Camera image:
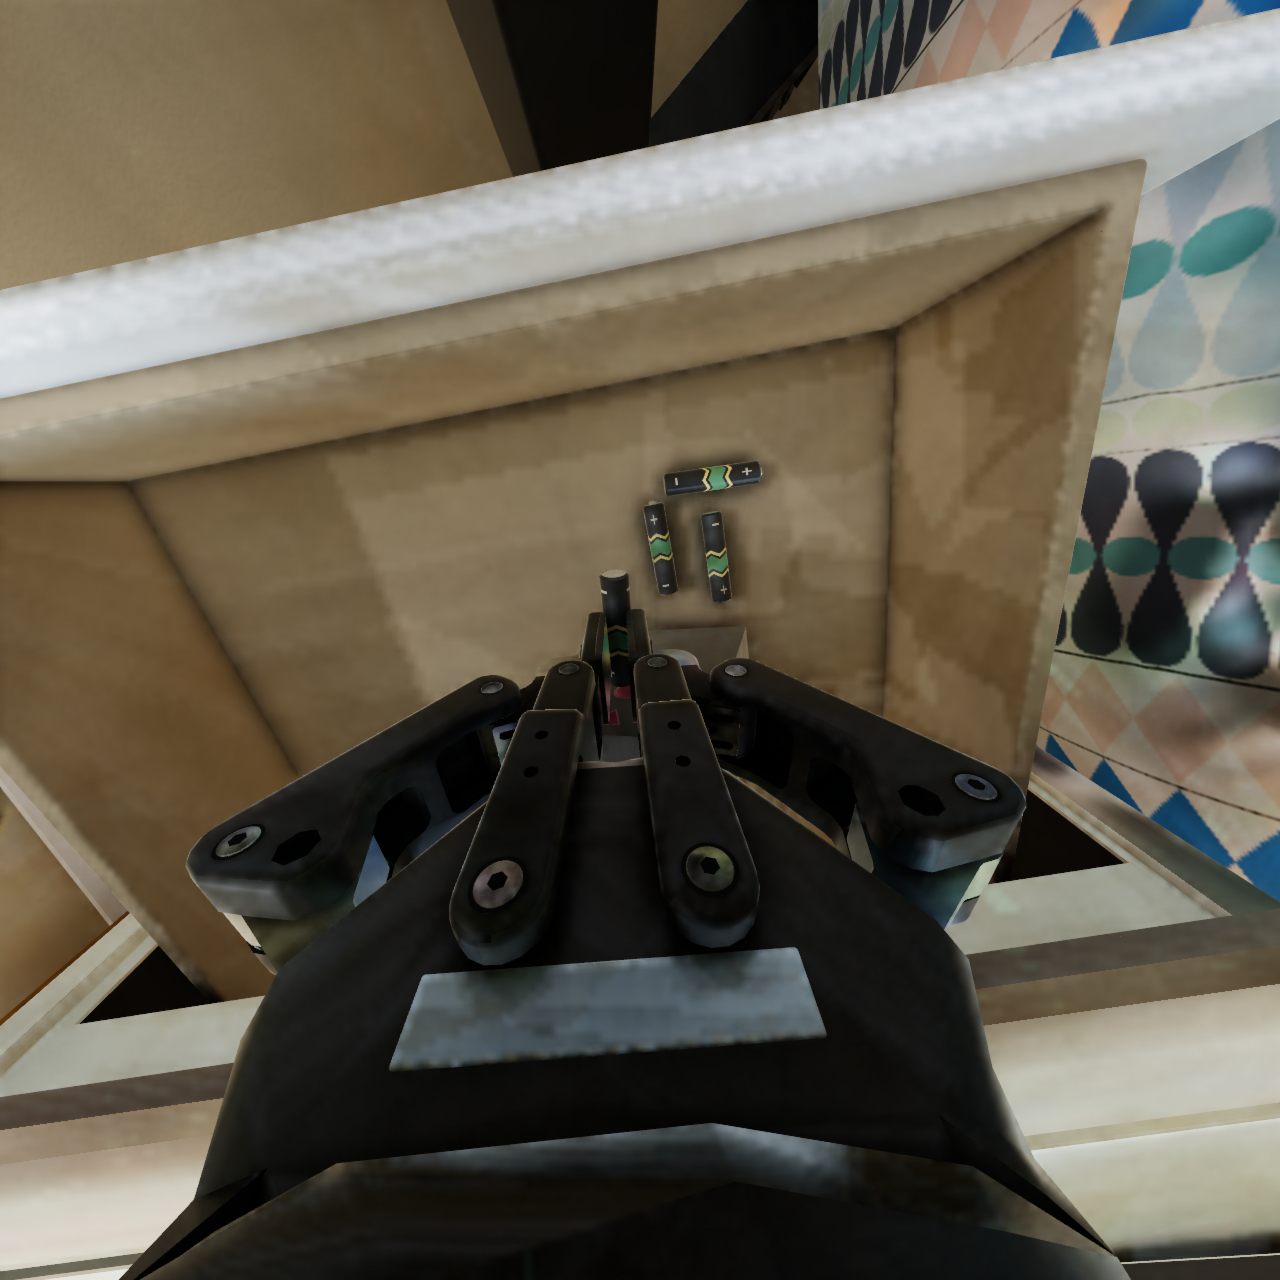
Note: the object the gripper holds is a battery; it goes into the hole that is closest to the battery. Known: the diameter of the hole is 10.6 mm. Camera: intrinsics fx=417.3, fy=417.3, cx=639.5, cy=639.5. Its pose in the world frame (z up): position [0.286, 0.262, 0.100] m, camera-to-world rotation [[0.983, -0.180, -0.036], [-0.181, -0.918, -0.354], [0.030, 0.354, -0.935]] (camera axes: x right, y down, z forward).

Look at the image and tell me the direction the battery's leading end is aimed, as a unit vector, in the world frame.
[-0.13, -0.98, -0.13]
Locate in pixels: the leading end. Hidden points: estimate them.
x=622, y=683
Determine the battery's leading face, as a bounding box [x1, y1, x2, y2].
[611, 677, 634, 690]
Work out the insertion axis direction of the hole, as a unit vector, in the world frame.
[0.00, -1.00, 0.00]
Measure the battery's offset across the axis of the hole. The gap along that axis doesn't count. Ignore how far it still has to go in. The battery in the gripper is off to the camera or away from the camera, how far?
Away from the camera, 2 mm.
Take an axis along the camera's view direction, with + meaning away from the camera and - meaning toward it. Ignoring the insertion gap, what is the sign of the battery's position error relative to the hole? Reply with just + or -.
+
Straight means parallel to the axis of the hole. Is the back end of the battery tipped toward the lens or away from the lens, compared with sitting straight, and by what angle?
Toward the lens, 8°
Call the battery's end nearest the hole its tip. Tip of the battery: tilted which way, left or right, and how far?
7° to the left
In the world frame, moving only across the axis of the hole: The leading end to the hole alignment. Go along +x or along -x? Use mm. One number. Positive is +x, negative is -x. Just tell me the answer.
2
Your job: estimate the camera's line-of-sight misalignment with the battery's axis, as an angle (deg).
56 degrees
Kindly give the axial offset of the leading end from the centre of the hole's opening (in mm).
2 mm
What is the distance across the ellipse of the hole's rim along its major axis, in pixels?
28 px
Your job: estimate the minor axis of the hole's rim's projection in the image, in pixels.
13 px
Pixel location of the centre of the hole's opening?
x=629, y=690
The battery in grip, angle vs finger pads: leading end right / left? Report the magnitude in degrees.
0 degrees
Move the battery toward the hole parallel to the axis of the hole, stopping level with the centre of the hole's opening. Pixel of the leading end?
x=624, y=689
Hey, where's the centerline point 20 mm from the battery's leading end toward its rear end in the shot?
x=619, y=636
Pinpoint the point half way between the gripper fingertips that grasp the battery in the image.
x=619, y=635
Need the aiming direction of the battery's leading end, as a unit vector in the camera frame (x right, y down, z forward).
[0.05, 0.88, 0.47]
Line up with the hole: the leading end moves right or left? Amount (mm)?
right, 2 mm
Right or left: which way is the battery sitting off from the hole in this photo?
left
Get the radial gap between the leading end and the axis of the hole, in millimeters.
3 mm
